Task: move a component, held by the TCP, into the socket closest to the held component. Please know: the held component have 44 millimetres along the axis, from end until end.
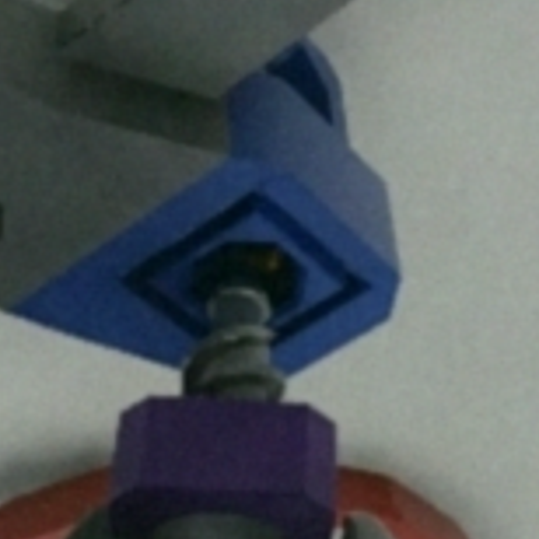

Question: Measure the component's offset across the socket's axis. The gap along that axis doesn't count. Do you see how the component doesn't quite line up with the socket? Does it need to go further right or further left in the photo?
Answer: It needs to go further right.
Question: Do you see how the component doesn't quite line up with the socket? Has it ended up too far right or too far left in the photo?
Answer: It's ended up too far left.
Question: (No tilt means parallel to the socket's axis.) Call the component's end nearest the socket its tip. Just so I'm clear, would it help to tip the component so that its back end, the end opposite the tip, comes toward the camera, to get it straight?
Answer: Yes
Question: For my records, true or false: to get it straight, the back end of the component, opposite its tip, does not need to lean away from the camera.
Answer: True
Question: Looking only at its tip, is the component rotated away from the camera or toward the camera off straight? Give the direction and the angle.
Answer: Toward the camera, 1.6°
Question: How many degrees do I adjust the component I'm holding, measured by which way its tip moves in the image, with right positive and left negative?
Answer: -5.2°
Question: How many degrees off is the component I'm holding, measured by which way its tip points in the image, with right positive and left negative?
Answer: 5.2°
